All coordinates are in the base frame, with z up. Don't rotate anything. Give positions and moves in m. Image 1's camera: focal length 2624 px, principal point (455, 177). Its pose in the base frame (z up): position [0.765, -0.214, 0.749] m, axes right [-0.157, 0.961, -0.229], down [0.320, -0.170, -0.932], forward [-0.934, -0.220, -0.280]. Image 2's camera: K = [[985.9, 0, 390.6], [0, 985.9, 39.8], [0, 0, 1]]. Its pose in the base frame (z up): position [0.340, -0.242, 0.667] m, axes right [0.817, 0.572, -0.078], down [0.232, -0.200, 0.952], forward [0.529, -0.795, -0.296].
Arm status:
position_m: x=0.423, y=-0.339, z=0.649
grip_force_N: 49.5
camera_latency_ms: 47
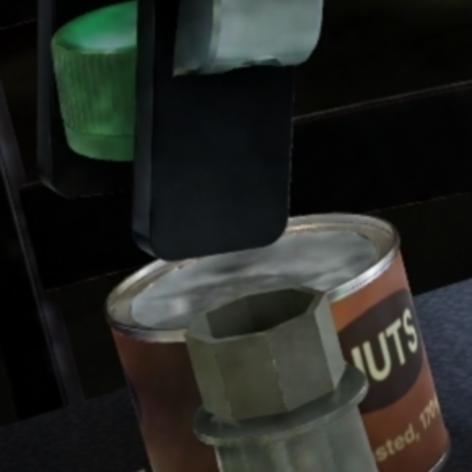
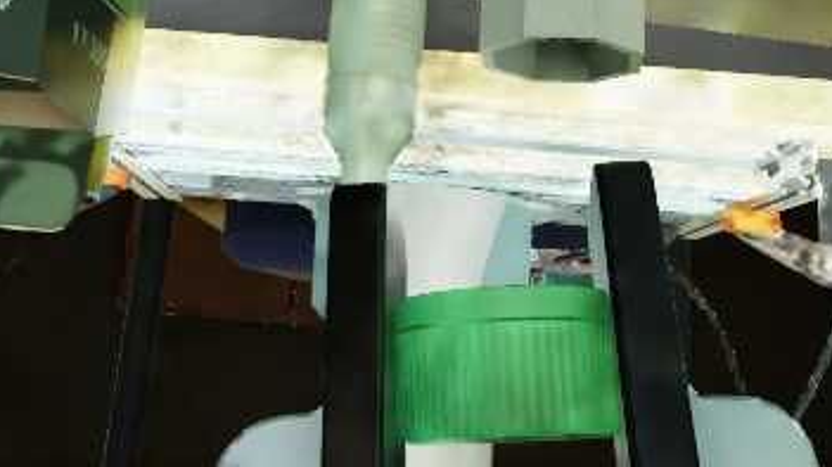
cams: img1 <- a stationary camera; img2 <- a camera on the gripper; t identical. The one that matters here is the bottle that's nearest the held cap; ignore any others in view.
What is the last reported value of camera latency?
47 ms

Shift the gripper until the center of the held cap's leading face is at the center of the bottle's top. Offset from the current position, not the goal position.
x=0.002, y=0.007, z=-0.029
